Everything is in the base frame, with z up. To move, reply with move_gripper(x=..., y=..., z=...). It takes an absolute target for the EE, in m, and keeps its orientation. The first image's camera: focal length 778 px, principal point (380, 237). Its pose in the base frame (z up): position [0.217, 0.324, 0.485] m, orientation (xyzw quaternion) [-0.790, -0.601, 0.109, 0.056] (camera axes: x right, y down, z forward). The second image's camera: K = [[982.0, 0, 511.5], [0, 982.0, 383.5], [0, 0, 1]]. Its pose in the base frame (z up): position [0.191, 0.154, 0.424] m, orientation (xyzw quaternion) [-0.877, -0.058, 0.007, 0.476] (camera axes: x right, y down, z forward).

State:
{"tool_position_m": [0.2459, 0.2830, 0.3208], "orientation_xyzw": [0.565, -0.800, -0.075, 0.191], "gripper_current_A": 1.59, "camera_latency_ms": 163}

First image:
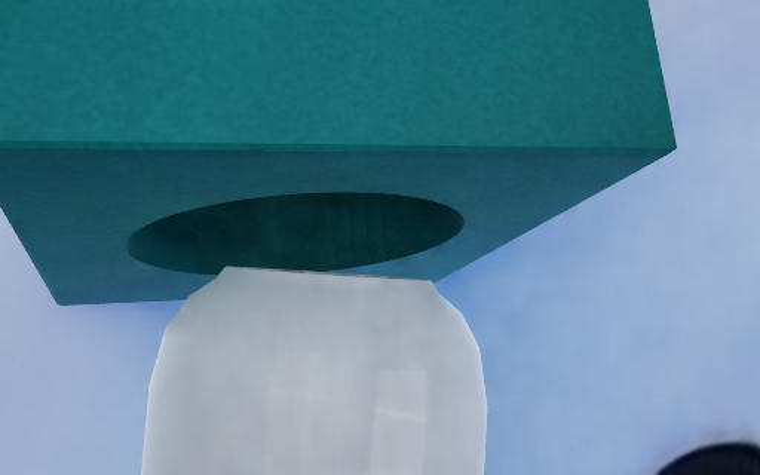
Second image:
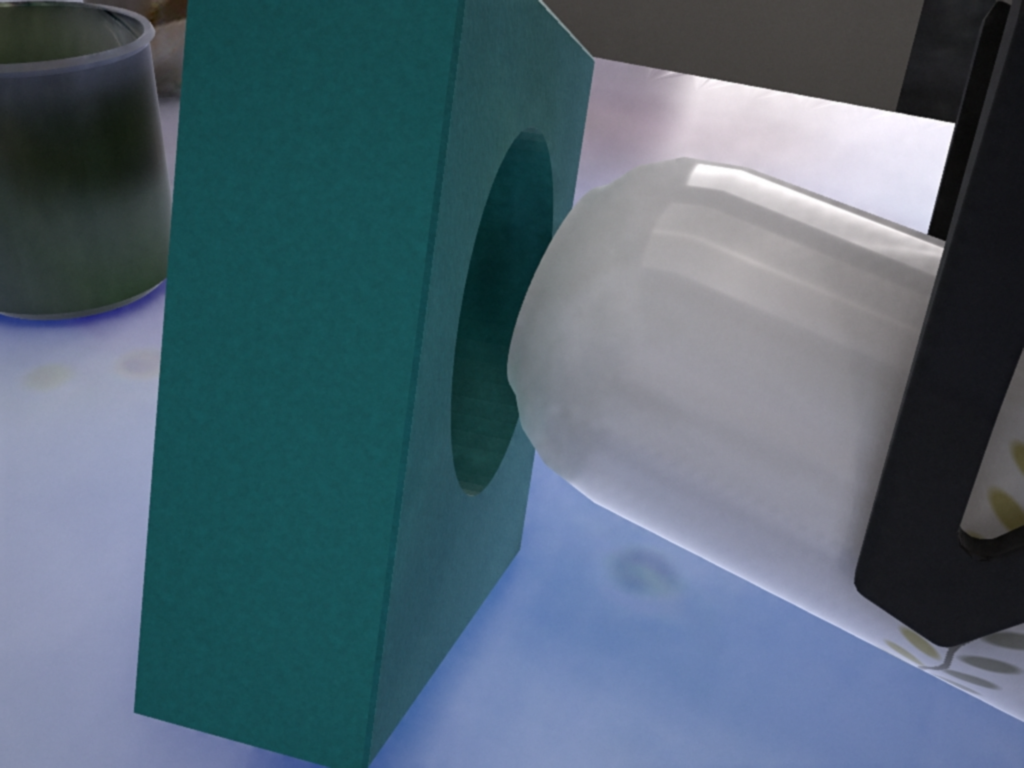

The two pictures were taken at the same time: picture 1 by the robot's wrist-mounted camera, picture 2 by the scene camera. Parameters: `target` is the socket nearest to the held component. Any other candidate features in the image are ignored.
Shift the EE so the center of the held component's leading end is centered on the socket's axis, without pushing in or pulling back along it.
move_gripper(x=0.2450, y=0.2773, z=0.3174)
